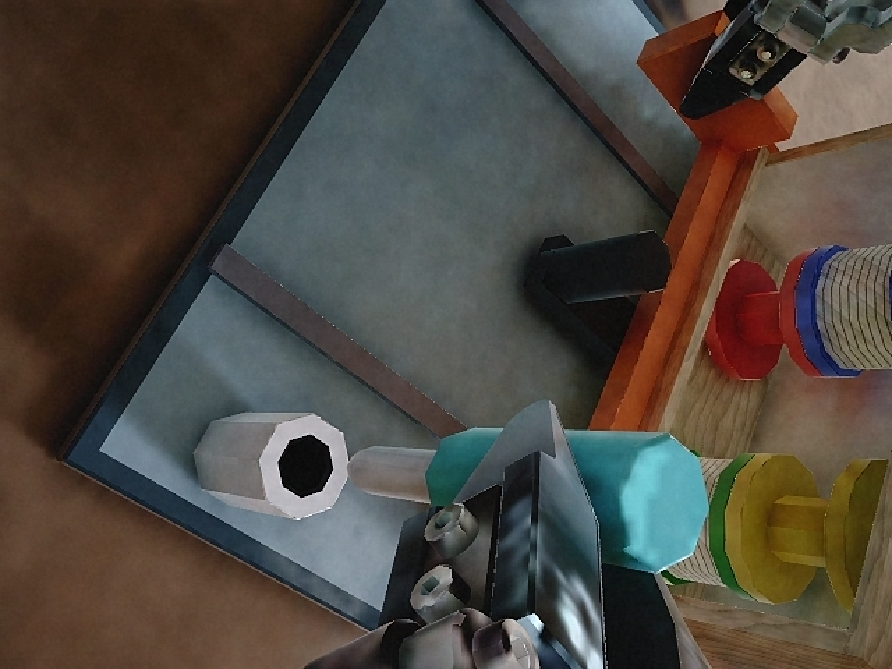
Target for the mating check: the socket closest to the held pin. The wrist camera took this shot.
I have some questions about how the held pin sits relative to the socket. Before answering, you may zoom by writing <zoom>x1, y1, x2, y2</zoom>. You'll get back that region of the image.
<zoom>280, 320, 550, 590</zoom>
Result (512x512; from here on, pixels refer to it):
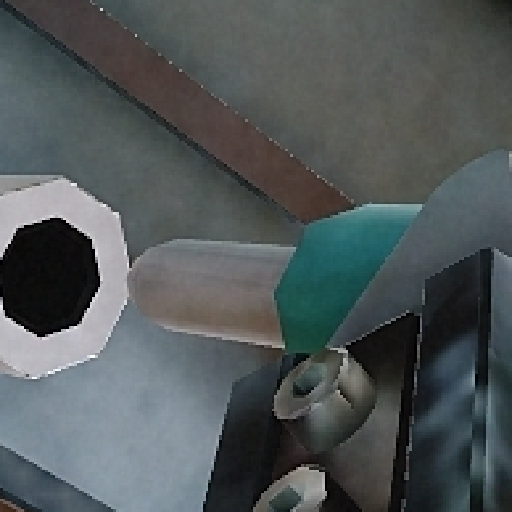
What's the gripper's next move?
Swing the held pin's back end 4° away from the viewer, pivoting on its leading end. Shift the held pin 3.8 mm toward the viewer. Then guide it straight in.
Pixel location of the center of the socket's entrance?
(49, 276)
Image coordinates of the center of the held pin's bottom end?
(146, 281)
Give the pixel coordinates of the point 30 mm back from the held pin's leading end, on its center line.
(292, 297)
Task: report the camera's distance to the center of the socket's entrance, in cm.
20.1 cm
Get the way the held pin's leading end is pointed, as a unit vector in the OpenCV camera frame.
[-0.55, 0.07, 0.83]
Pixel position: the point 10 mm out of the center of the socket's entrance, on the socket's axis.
(92, 281)
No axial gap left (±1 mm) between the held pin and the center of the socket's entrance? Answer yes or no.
No
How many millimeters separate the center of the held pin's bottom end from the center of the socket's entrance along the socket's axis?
15.3 mm
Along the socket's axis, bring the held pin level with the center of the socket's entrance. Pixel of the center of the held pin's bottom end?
(77, 274)
